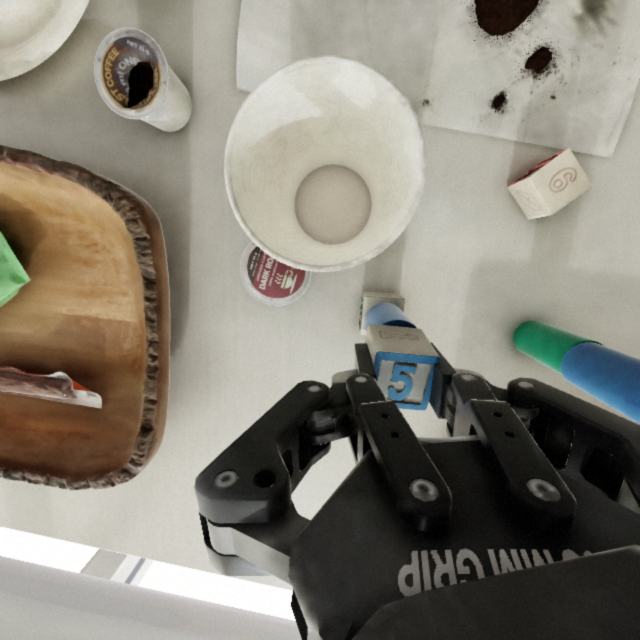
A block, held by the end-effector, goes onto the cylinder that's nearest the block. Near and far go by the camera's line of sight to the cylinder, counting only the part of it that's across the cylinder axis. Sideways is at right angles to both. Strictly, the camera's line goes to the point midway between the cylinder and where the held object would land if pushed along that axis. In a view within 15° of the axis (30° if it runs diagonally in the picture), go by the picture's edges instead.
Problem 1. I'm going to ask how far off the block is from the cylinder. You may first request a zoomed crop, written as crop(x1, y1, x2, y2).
crop(310, 250, 440, 380)
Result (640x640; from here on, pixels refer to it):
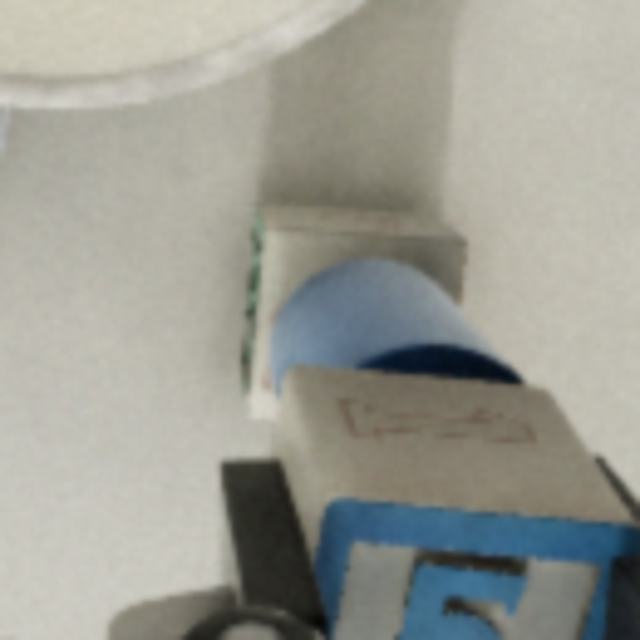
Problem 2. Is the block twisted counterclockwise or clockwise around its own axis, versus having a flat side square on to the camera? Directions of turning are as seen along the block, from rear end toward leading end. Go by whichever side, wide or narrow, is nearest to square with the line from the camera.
Clockwise
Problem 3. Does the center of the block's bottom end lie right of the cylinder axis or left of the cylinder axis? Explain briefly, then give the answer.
Leading end at [395, 497], cylinder at [428, 470]
Gap along the axis ≈ 5.2 mm
Pushed straight on, it lands at [389, 483]
Its miss has a component of 41.0 px left
Scale that way ≈ 8.9 px/mm
Offset = 41.0 / 8.9 = 4.6 mm
=> Left
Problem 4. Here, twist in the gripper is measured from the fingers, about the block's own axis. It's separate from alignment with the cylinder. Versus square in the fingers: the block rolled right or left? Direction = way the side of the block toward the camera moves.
Right
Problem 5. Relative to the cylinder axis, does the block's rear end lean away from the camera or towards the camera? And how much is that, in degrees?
Away, 11°
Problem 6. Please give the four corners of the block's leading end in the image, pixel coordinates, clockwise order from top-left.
[285, 362], [555, 388], [498, 623], [245, 599]
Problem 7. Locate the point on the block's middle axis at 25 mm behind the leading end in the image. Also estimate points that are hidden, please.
[443, 620]
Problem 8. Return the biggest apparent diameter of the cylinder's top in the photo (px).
262 px
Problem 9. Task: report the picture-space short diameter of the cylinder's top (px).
243 px
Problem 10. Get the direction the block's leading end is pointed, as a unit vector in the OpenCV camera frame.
[0.02, -0.38, 0.92]
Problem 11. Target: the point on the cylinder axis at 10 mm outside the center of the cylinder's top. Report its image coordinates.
[443, 497]
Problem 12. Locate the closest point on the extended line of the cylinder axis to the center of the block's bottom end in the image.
[436, 483]
